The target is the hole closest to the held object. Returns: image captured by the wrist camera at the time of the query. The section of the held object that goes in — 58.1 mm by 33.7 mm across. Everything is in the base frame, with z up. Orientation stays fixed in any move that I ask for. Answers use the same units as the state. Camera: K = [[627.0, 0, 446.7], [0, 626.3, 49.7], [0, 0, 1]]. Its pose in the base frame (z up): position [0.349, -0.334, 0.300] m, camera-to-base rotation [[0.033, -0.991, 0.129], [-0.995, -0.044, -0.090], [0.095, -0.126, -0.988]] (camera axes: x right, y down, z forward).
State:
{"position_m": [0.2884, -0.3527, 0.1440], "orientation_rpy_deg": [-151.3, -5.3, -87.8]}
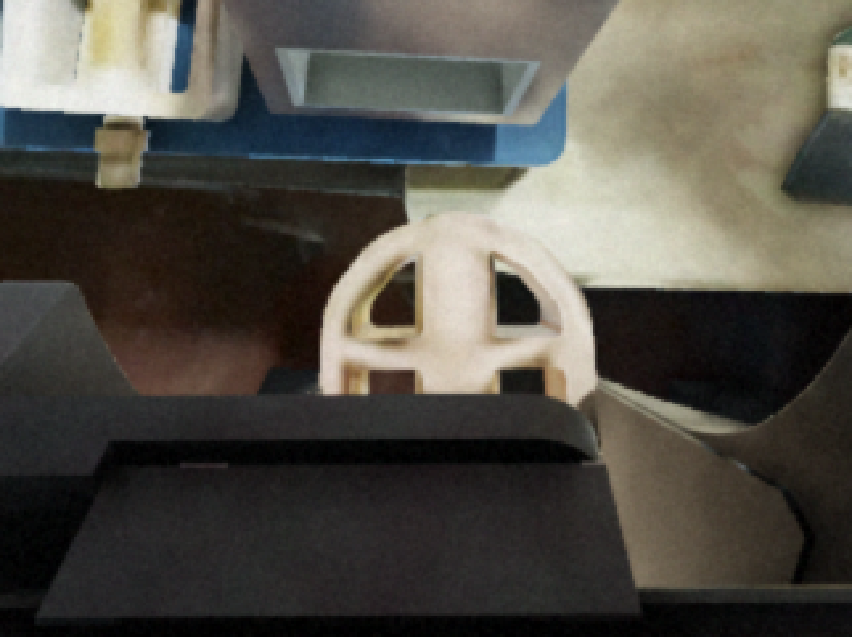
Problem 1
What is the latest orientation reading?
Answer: [-151.3, -5.3, -87.8]
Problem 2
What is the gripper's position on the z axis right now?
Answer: 0.1440 m
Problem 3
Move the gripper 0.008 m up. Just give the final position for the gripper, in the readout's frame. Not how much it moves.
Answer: [0.2884, -0.3527, 0.1520]
